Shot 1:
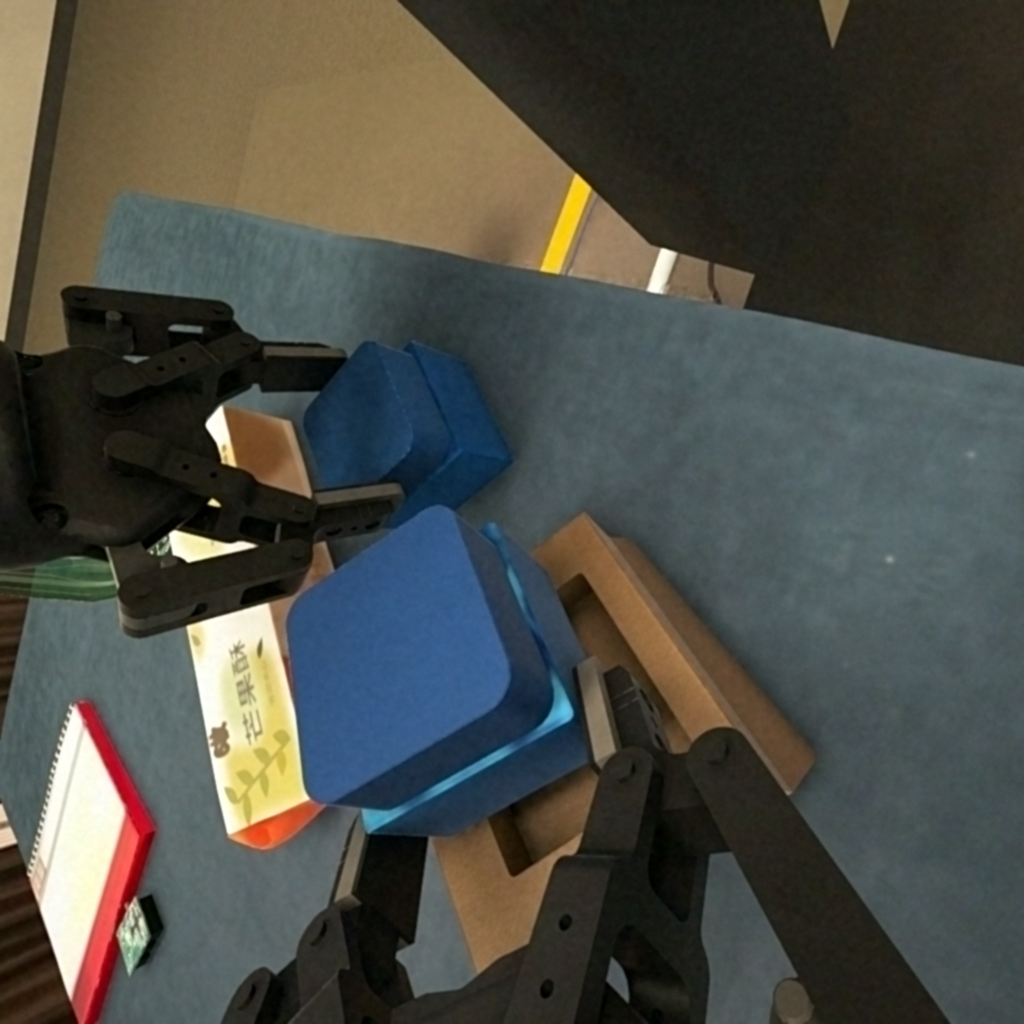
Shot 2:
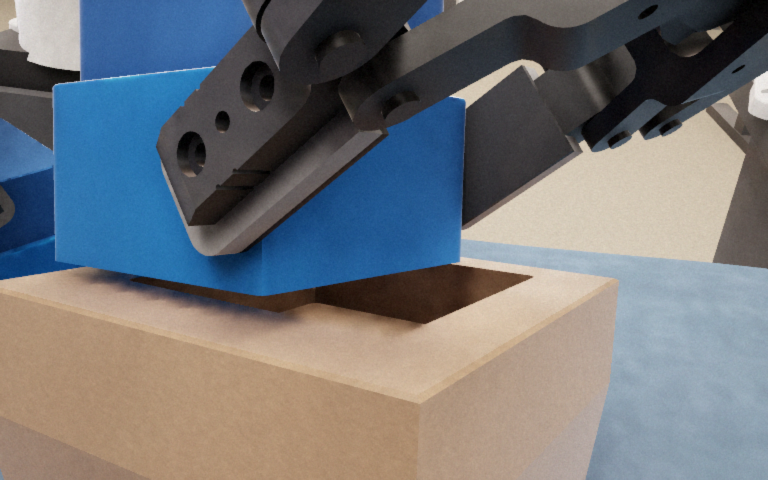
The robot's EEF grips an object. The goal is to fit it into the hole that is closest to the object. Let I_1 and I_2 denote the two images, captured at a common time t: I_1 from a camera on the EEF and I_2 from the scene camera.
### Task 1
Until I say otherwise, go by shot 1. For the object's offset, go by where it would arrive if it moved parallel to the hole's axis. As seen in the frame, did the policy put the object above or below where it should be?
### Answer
Above

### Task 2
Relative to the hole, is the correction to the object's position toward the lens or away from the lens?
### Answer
Toward the lens

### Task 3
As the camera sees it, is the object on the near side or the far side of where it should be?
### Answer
the far side

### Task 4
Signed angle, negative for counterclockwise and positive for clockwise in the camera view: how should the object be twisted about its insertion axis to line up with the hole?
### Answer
-5°

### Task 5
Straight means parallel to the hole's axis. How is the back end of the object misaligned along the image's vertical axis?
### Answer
Tilted up
